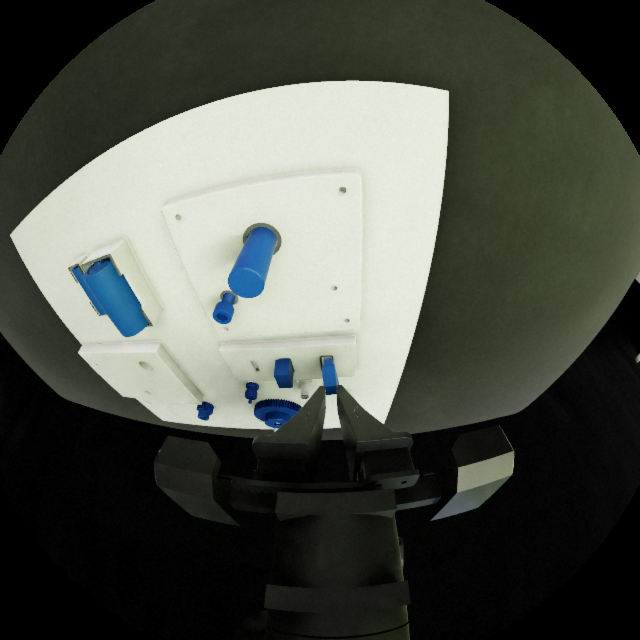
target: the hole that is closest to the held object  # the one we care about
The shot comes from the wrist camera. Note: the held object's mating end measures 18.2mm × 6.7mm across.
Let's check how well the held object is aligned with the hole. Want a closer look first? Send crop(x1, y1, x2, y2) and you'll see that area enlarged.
crop(280, 310, 380, 410)
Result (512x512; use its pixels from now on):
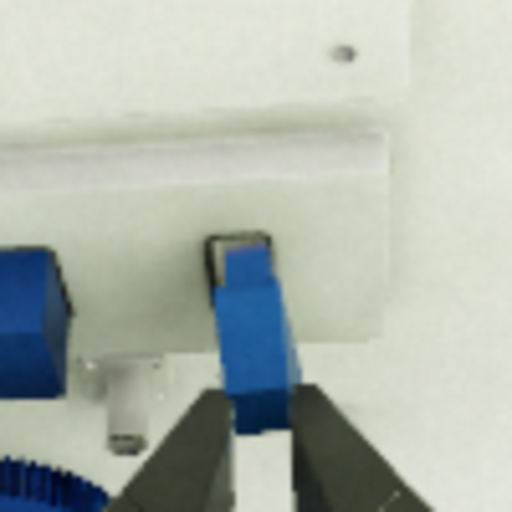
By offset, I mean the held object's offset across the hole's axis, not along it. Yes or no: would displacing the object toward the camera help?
No
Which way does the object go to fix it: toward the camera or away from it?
Away from the camera, 9.7 mm.
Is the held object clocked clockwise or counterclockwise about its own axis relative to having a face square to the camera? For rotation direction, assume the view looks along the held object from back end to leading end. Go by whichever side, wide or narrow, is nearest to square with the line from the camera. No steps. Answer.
Counterclockwise
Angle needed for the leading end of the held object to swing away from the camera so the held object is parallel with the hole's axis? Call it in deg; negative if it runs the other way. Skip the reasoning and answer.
-11.9
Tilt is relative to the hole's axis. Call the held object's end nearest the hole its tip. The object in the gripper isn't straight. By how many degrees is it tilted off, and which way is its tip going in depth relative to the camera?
11.9°, tip away from the camera
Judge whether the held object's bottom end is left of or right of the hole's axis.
Right
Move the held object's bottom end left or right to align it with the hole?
Left
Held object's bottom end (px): [257, 288]
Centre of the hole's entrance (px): [241, 274]
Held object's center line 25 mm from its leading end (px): [262, 408]
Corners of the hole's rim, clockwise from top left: [213, 241], [260, 238], [266, 305], [222, 308]
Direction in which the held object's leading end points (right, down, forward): [0.00, -0.54, 0.84]
